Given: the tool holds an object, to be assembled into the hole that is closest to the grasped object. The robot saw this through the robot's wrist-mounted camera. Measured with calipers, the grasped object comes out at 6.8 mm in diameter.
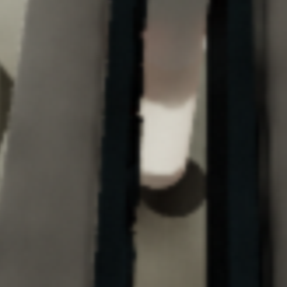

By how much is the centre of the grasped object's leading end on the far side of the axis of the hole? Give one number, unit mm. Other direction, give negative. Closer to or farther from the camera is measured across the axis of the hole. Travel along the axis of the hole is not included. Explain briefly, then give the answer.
Leading end at (156,163), hole at (172,184)
Gap along the axis ≈ 3.5 mm
Pushed straight in, it lands at (153,178)
Its miss has a component of 1.1 px further from the camera
Scale that way ≈ 7.36 px/mm
Offset = 1.1 / 7.36 = 0.1 mm
=> 0.1
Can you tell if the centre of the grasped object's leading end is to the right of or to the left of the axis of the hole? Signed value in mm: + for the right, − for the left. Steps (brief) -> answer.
Leading end at (156,163), hole at (172,184)
Gap along the axis ≈ 3.5 mm
Pushed straight in, it lands at (153,178)
Its miss has a component of 19.6 px to the left
Scale that way ≈ 8.41 px/mm
Offset = 19.6 / 8.41 = 2.3 mm
=> -2.3
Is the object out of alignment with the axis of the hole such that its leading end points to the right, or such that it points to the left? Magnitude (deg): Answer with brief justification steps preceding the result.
Leading end at (156,163)
30 mm back along its center line: (172,19)
If it were straight, that would be at (193,8)
The difference has a component of 17.7 px to the left
At about 10.09 px/mm, that's 17.7 / 10.09 = 1.8 mm
Its rear end leans asin(1.8 / 30) = 3° that way, so its leading end points to the right
=> right, 3°
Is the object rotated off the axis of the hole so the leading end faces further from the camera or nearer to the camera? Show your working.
If it were straight, the object would be seen about 31° from end-on
It's seen about 28° from end-on
Its rear end leans 31 - 28 = 3° nearer to the camera, so its leading end points further from the camera
=> further
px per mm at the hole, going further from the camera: 7.4
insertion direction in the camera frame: [-0.13, 0.66, 0.74]
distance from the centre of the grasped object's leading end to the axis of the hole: 2.3 mm
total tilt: 5°
